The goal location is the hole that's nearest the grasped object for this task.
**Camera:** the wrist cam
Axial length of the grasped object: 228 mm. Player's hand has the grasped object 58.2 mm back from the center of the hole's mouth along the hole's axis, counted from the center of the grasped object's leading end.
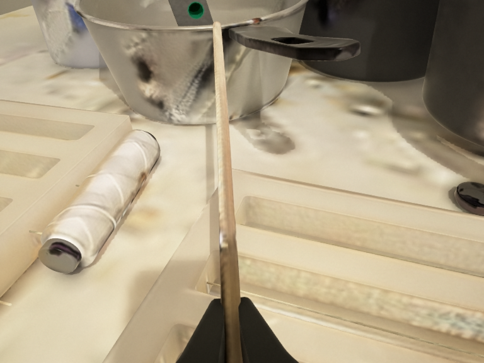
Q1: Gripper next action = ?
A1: Tilt the grasped object's back end 8° to the right and 4° toward the top of the picture, pivoting on its leading end. Shift the grasped object 7.1 mm to the left and 4.8 mm toward the bottom of the picture. Then guide it straight in.
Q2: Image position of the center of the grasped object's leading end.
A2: (216, 25)
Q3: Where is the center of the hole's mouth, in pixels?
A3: (195, 10)
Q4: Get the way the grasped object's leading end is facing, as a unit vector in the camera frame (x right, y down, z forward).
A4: [-0.06, -0.65, 0.75]
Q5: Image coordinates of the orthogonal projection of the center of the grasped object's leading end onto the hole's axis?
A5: (205, 33)
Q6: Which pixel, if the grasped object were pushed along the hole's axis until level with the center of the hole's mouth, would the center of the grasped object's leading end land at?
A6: (205, 3)
